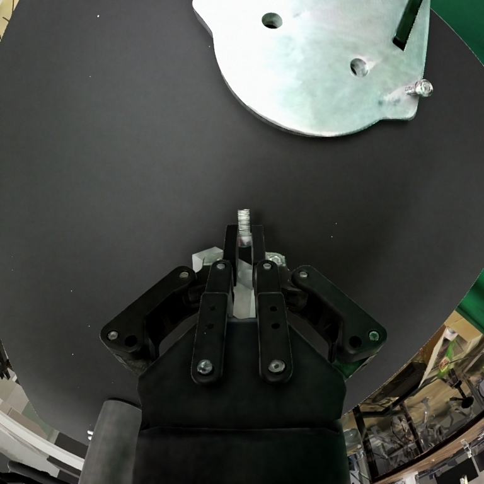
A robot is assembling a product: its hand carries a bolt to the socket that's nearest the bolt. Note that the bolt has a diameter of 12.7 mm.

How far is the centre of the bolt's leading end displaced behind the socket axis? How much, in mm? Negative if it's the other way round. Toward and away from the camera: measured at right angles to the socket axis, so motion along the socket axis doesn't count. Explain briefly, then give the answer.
Leading end at [244, 245], socket at [248, 274]
Gap along the axis ≈ 21.7 mm
Pushed straight in, it lands at [243, 272]
Its miss has a component of 1.5 px away from the viewer
Scale that way ≈ 0.73 px/mm
Offset = 1.5 / 0.73 = 2.1 mm
Answer: +2.1
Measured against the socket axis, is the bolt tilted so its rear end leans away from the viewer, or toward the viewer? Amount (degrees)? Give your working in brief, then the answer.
Leading end at [244, 245]
20 mm back along its center line: [243, 216]
If it were straight, that would be at [245, 217]
The difference has a component of 1.8 px away from the viewer
At about 0.47 px/mm, that's 1.8 / 0.47 = 3.8 mm
Its rear end leans asin(3.8 / 20) = 11° that way, so its leading end points toward the viewer
Answer: 11° away
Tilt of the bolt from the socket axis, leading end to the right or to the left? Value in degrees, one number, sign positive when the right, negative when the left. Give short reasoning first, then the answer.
Leading end at [244, 245]
20 mm back along its center line: [243, 216]
If it were straight, that would be at [245, 217]
The difference has a component of 2.3 px to the left
At about 1.52 px/mm, that's 2.3 / 1.52 = 1.5 mm
Its rear end leans asin(1.5 / 20) = 4° that way, so its leading end points to the right
Answer: +4
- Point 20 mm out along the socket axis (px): [249, 249]
